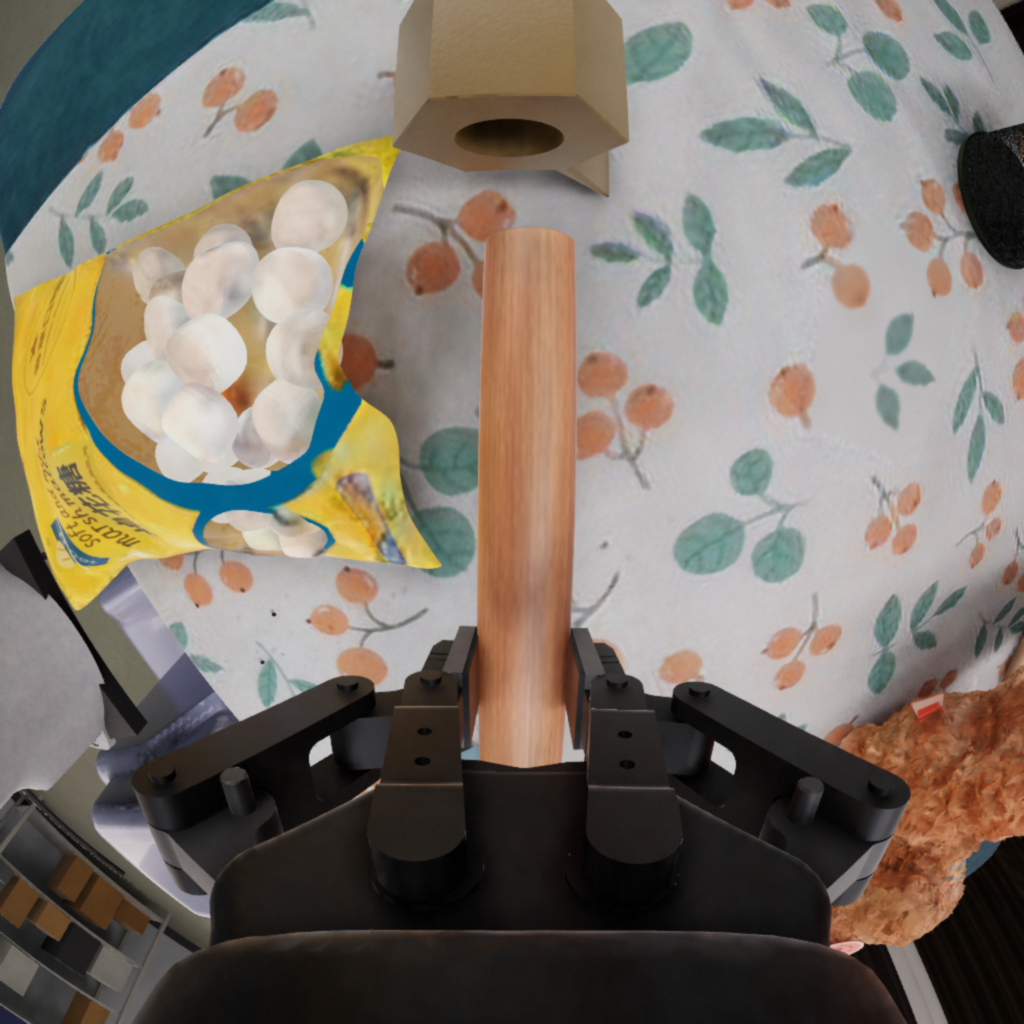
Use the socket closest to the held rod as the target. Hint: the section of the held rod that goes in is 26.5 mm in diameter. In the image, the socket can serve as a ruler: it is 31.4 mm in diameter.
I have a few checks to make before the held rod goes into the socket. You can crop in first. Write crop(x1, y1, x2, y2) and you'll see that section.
crop(130, 0, 700, 570)
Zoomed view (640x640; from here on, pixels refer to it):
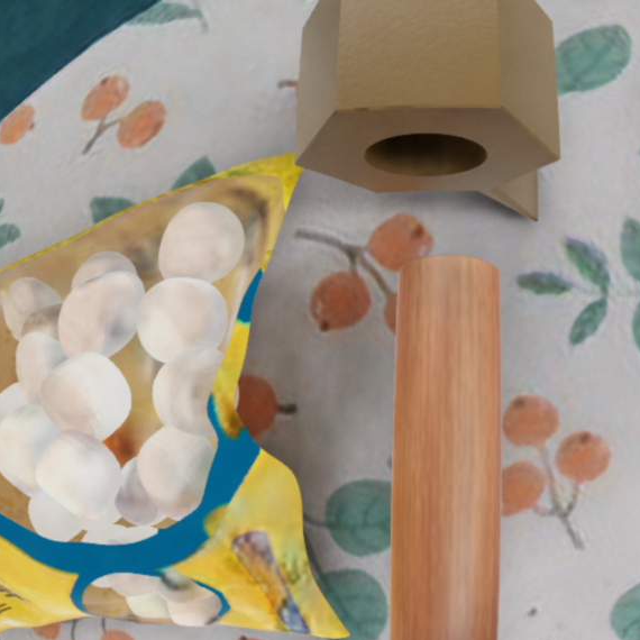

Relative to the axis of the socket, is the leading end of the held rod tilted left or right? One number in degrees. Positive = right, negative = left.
0

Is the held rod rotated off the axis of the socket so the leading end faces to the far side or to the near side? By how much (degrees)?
far side, 12°

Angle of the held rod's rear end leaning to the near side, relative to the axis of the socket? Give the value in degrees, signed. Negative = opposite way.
12

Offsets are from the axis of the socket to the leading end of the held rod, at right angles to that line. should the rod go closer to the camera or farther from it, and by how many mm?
closer to the camera, 2.5 mm

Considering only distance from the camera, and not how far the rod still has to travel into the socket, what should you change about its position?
Move it closer to the camera
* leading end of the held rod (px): (449, 274)
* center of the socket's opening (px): (425, 156)
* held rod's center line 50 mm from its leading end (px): (448, 463)
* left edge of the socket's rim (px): (364, 158)
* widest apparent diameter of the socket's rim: 123 px
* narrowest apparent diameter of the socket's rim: 43 px
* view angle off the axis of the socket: 67°
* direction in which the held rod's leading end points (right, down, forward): [0.01, -0.99, -0.14]
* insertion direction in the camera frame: [0.00, -0.94, -0.34]
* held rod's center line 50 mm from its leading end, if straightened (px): (448, 461)
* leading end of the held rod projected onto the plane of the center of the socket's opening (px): (449, 160)
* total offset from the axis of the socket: 6.6 mm
